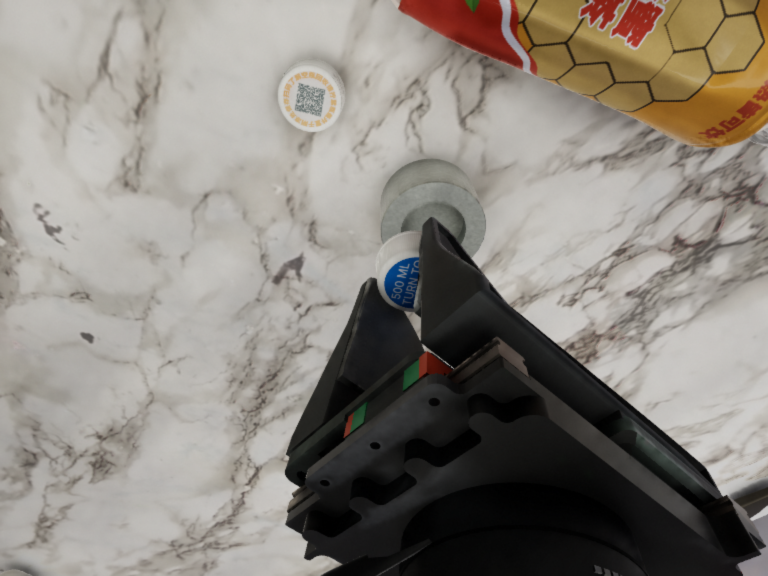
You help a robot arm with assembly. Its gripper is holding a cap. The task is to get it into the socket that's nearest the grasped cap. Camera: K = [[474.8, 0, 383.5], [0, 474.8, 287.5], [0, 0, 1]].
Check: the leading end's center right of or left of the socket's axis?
left
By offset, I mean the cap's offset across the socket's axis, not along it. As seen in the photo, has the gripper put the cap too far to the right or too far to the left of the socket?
It has put it too far to the left.
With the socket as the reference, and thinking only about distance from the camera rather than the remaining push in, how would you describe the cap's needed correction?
Further from the camera
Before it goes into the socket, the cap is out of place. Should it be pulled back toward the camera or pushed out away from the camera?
Pushed out
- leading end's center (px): [413, 263]
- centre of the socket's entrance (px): [433, 231]
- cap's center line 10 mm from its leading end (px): [414, 276]
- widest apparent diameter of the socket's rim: 65 px
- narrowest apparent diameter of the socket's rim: 57 px
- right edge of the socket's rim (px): [465, 225]
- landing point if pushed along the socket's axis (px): [407, 219]
